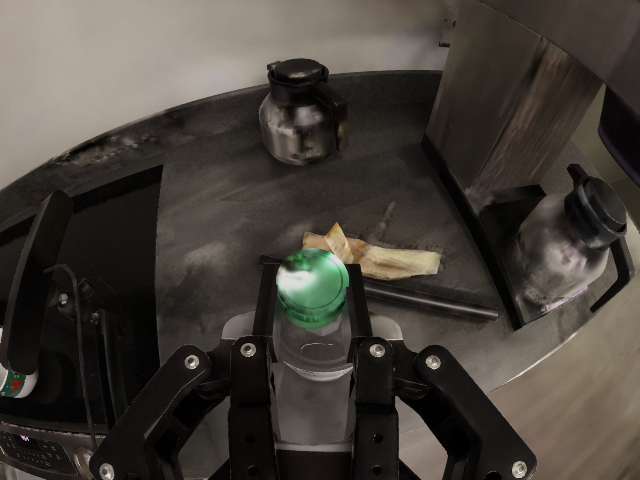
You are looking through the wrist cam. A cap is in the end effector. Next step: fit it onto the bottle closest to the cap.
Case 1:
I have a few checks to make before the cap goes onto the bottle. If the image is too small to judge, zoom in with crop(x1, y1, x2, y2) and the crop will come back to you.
crop(240, 230, 370, 360)
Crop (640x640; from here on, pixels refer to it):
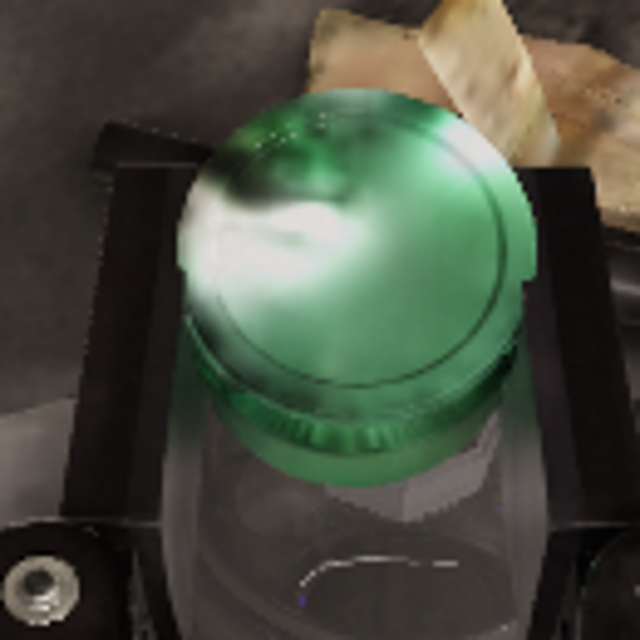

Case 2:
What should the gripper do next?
Move the cap 5 mm right and 3 mm away from the camera. Then guide it straight on.
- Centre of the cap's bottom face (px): [353, 329]
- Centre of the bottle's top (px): [402, 381]
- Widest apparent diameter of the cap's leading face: 325 px
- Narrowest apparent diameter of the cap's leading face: 303 px
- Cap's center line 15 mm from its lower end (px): [353, 267]
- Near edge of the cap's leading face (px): [357, 488]
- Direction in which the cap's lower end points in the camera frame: [-0.03, 0.53, 0.85]
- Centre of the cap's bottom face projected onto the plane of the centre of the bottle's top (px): [359, 406]
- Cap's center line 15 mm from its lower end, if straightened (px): [349, 268]
